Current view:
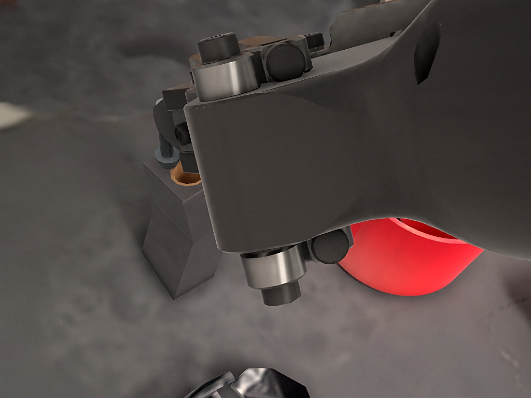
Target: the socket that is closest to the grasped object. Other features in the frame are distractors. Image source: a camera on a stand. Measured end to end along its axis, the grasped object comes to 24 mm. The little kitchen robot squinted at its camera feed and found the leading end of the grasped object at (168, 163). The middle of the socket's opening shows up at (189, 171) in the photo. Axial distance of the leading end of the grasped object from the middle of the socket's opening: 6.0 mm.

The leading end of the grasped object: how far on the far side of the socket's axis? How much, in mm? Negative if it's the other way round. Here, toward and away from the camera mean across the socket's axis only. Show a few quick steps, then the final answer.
Leading end at (168, 163), socket at (189, 171)
Gap along the axis ≈ 6.0 mm
Pushed straight in, it lands at (172, 178)
Its miss has a component of 2.2 px closer to the camera
Scale that way ≈ 2.47 px/mm
Offset = 2.2 / 2.47 = 0.9 mm
Answer: -0.9

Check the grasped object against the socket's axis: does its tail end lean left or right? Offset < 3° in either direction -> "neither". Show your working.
Leading end at (168, 163)
10 mm back along its center line: (166, 137)
If it were straight, that would be at (161, 138)
The difference has a component of 4.6 px right
At about 3.68 px/mm, that's 4.6 / 3.68 = 1.2 mm
Its tail end leans asin(1.2 / 10) = 7° that way, so its leading end points left
Answer: right

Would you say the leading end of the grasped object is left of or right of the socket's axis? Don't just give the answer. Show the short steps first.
Leading end at (168, 163), socket at (189, 171)
Gap along the axis ≈ 6.0 mm
Pushed straight in, it lands at (172, 178)
Its miss has a component of 18.4 px left
Scale that way ≈ 3.52 px/mm
Offset = 18.4 / 3.52 = 5.2 mm
Answer: left
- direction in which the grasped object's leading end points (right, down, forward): [0.00, 0.69, 0.73]
